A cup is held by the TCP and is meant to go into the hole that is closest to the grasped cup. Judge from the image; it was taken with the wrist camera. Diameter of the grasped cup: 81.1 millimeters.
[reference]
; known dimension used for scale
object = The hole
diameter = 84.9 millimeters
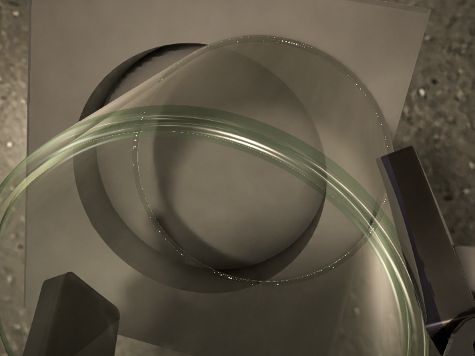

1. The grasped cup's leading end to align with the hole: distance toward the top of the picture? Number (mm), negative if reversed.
-4.7
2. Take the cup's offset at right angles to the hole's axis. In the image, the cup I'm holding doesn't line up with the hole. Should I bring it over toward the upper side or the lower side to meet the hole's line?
lower
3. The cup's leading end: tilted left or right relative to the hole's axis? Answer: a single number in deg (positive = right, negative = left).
-1
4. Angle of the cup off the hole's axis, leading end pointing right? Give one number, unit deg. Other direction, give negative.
-1
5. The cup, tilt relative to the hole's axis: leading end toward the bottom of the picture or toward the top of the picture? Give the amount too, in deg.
1 degree up
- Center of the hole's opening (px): (193, 178)
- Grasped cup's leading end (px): (257, 169)
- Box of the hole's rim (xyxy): [73, 44, 326, 293]
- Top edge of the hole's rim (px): (190, 42)
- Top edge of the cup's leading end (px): (260, 34)
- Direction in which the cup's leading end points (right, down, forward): [0.21, -0.35, 0.91]
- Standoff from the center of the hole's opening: 0.7 mm
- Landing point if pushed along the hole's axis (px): (257, 169)
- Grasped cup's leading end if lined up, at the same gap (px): (192, 179)
